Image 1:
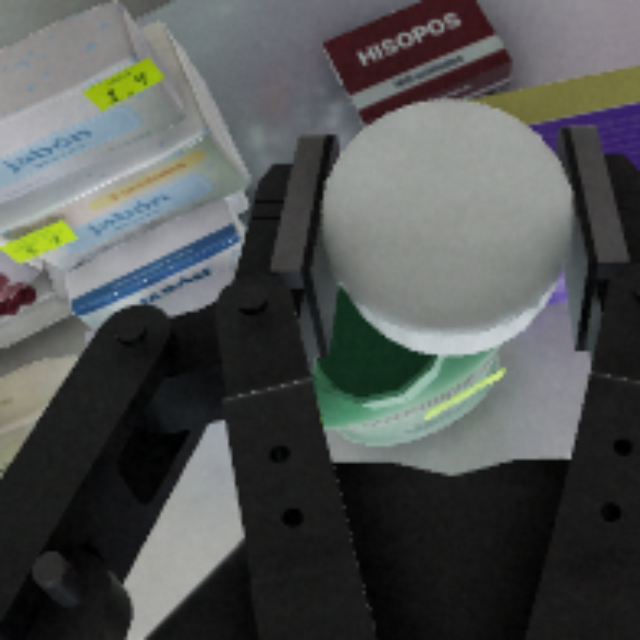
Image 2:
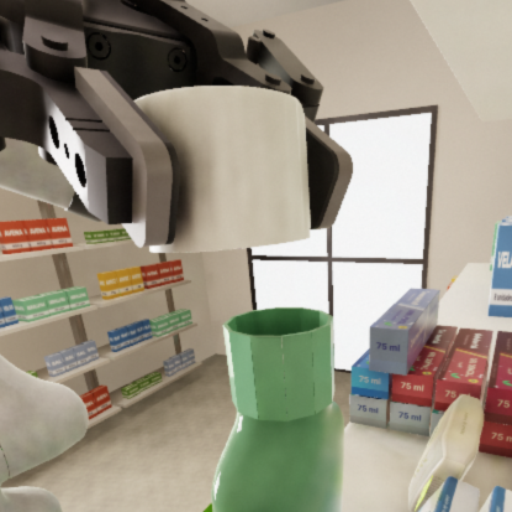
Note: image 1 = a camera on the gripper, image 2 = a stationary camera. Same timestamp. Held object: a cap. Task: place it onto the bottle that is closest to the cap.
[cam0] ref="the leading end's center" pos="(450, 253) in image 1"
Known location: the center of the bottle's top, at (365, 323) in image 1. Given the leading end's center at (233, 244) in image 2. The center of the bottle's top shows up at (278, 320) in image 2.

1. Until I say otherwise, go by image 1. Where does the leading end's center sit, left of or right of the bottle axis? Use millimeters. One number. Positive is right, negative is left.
+20

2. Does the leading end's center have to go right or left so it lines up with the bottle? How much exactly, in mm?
Left, 20 mm

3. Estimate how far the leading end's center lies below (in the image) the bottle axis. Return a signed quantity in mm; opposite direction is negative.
-10

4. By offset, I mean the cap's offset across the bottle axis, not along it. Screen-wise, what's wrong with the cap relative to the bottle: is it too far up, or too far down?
It's too far up on the screen.

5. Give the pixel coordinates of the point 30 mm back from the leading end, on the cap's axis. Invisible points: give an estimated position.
(449, 219)

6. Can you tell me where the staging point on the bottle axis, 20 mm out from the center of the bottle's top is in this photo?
(354, 310)

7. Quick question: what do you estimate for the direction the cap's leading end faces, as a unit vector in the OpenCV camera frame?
[0.09, 0.21, 0.97]

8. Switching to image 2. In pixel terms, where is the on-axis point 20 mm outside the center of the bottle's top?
(273, 260)

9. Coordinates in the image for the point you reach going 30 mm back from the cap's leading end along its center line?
(216, 116)

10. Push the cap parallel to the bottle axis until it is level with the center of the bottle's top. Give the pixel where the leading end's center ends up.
(243, 340)

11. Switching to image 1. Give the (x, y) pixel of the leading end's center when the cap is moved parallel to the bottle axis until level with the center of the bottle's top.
(451, 279)
